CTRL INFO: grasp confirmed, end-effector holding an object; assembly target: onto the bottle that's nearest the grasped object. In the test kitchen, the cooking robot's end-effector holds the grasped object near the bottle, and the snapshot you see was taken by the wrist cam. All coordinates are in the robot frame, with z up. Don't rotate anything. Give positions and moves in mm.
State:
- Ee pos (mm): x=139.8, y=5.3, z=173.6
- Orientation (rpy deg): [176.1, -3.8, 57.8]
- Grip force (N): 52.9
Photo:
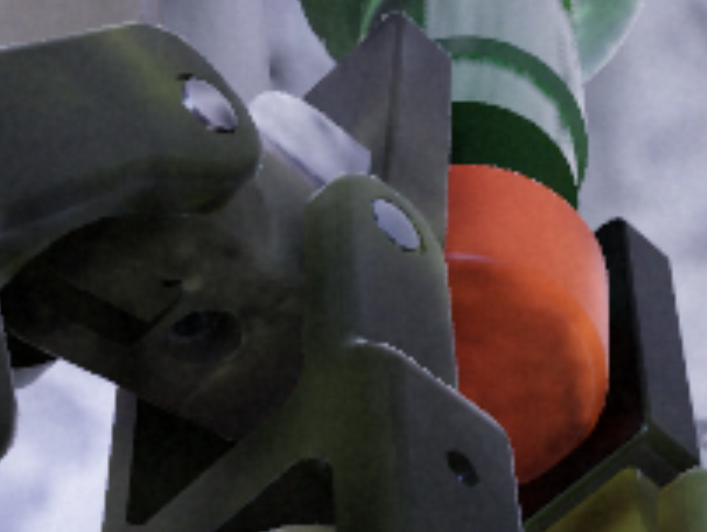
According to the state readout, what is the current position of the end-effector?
x=139.8, y=5.3, z=173.6
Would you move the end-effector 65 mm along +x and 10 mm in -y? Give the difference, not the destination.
x=65.0, y=-10.0, z=0.0
